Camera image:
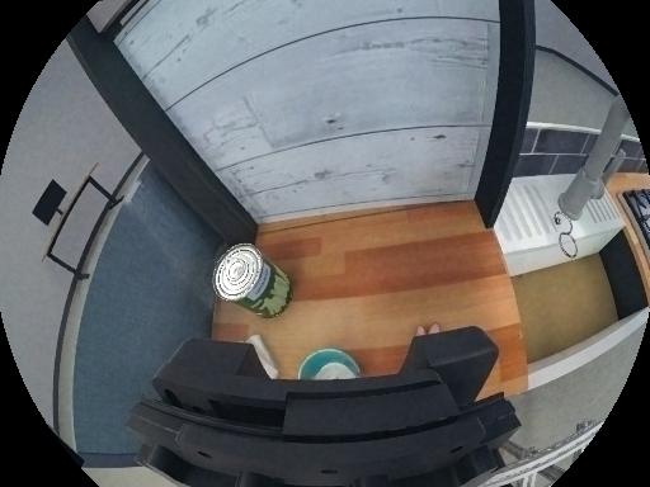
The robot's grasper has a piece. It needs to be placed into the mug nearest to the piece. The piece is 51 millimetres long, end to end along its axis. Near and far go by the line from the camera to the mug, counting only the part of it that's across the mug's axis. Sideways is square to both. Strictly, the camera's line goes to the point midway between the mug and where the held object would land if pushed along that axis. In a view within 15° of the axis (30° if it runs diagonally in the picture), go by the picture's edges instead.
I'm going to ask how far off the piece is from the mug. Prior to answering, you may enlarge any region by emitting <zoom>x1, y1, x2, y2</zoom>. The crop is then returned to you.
<zoom>280, 320, 420, 460</zoom>
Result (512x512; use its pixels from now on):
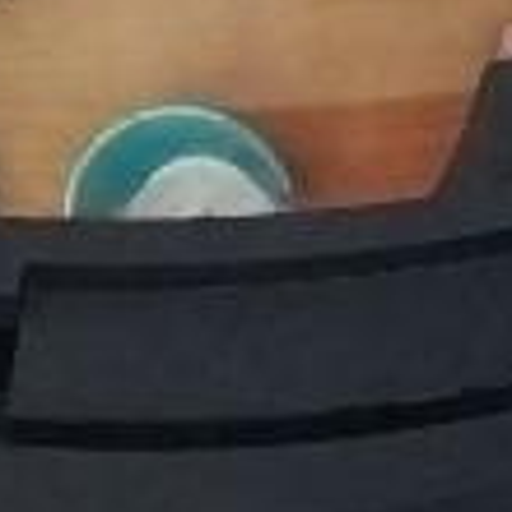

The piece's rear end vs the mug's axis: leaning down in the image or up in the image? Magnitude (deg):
Can't tell exactly from this view: somewhere between 12° up and 19° down. I'd look again from closer, or from another side.

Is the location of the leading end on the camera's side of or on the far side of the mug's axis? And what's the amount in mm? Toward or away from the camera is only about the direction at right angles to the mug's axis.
camera's side, 8 mm

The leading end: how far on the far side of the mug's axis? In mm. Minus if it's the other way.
-8

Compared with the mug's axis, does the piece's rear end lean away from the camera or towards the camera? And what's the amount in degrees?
Hard to tell from this view: probably between 32° towards and 0°. A closer look or another angle would help.

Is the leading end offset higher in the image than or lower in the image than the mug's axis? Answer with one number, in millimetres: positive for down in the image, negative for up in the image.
0

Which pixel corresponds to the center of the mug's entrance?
x=174, y=219

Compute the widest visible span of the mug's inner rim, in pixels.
218 px

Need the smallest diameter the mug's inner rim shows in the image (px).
210 px

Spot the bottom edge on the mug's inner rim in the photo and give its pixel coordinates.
x=194, y=323

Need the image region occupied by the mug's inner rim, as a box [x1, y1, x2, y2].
[70, 112, 287, 324]

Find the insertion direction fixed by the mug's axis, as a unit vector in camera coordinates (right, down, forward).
[0.30, 0.50, 0.82]

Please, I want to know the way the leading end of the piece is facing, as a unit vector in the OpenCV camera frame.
[0.04, 0.46, 0.89]

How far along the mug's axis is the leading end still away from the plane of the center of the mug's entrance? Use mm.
Unclear at this size: probably 0 to 20 mm. A closer look would settle it.

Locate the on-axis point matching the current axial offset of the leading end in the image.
x=168, y=220
